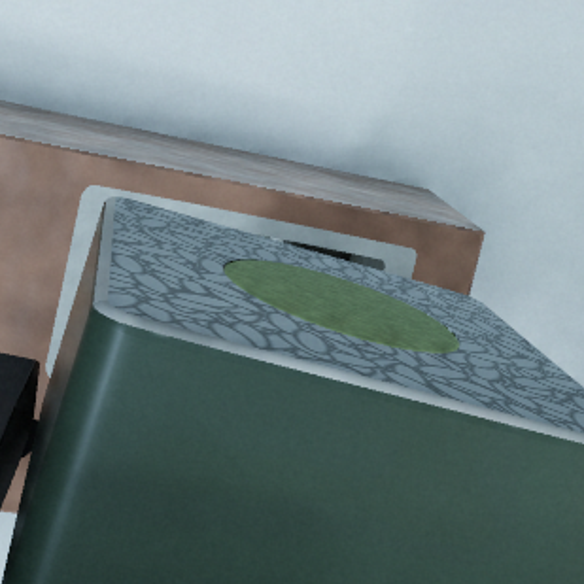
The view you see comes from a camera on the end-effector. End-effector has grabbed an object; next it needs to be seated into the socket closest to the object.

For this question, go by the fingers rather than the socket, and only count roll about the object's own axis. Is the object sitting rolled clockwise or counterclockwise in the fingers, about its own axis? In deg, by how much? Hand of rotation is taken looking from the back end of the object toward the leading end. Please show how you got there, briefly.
Across its leading end, its midline runs from (75, 297) to (446, 392)
Square in the fingers, that would run from (73, 305) to (449, 385)
So it's rolled about 2° clockwise
Answer: 2° clockwise
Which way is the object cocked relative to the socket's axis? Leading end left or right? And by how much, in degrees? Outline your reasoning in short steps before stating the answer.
Leading end at (268, 347)
30 mm back along its center line: (315, 500)
If it were straight, that would be at (312, 496)
The difference has a component of 1.8 px right
At about 15.28 px/mm, that's 1.8 / 15.28 = 0.1 mm
Its back end leans asin(0.1 / 30) = 0° that way
Answer: 0°
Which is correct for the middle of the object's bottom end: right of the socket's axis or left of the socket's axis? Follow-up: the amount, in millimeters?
2.7 mm right
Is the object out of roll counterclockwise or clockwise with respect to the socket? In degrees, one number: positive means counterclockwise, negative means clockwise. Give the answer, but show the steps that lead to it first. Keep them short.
Across its leading end, its midline runs from (75, 297) to (446, 392)
Matched to the socket, that would run from (71, 313) to (451, 377)
So it's rolled about 5° clockwise
Answer: -5
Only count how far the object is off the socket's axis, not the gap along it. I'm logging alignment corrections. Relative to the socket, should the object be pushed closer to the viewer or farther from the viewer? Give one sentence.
It should be pushed farther from the viewer.
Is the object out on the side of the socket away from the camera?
No
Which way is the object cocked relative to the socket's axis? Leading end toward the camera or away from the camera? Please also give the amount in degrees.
1° toward
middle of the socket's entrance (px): (235, 312)
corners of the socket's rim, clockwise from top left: (111, 206), (386, 259), (349, 412), (77, 368)
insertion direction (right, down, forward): [-0.18, -0.15, 0.97]
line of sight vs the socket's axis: 18°
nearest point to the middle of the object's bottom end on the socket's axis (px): (267, 459)
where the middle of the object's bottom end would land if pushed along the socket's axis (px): (235, 233)
